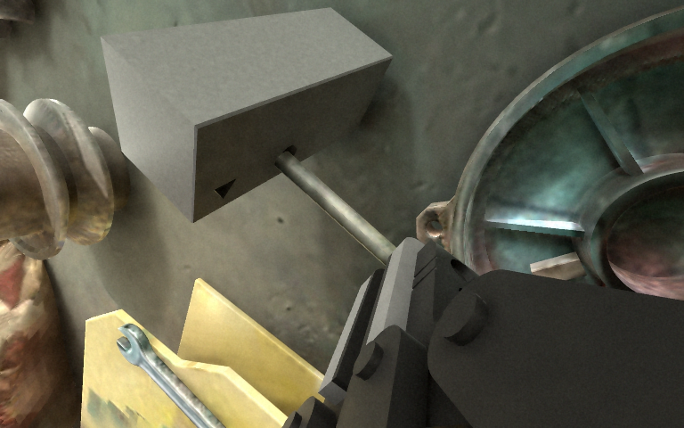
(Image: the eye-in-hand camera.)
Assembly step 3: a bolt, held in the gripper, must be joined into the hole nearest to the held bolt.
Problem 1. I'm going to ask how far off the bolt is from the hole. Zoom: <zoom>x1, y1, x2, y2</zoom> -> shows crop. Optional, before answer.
<zoom>230, 110, 370, 250</zoom>
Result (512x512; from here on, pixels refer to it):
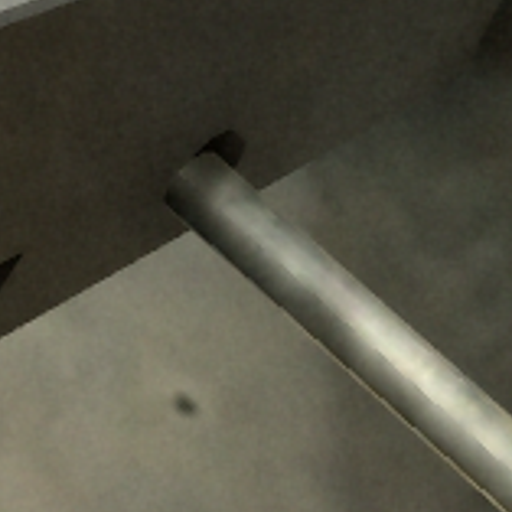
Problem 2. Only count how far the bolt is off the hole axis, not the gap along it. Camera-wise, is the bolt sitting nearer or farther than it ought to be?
nearer
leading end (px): [190, 180]
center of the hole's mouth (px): [209, 169]
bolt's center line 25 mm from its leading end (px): [423, 388]
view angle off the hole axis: 67°
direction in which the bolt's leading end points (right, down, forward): [-0.74, -0.66, 0.14]
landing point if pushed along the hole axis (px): [178, 169]
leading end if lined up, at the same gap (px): [220, 179]
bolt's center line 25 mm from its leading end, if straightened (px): [421, 390]
